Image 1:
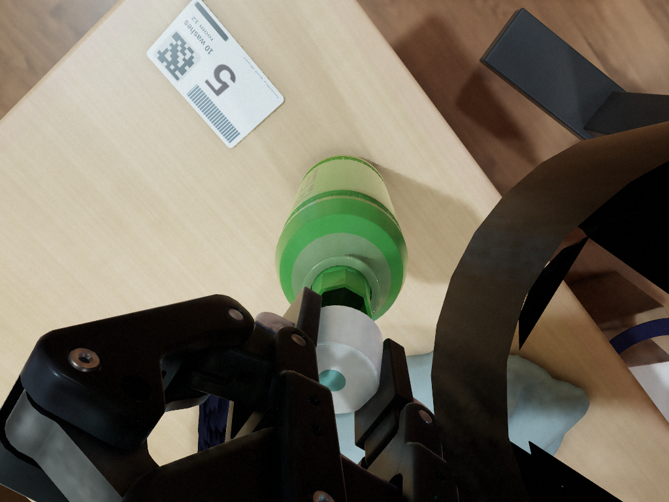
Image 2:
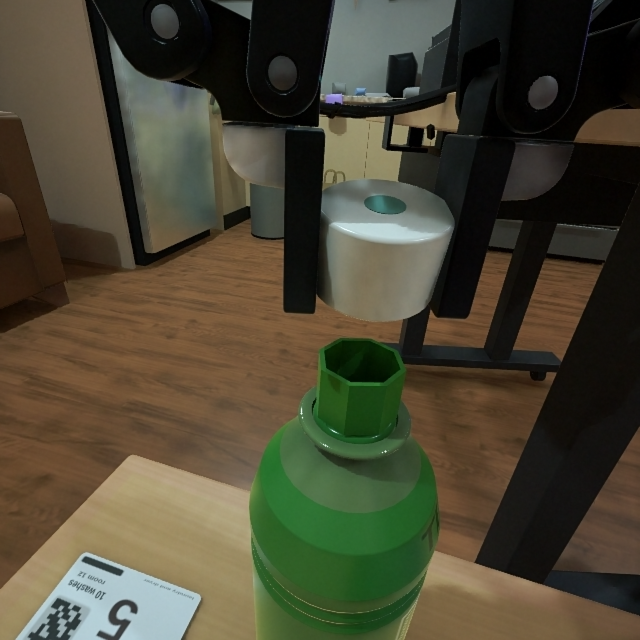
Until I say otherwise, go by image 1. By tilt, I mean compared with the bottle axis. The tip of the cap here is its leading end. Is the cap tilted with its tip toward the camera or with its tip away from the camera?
It's tilted 11° with its tip toward the camera.

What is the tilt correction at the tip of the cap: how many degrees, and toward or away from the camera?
11° away from the camera

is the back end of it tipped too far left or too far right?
left

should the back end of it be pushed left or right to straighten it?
right
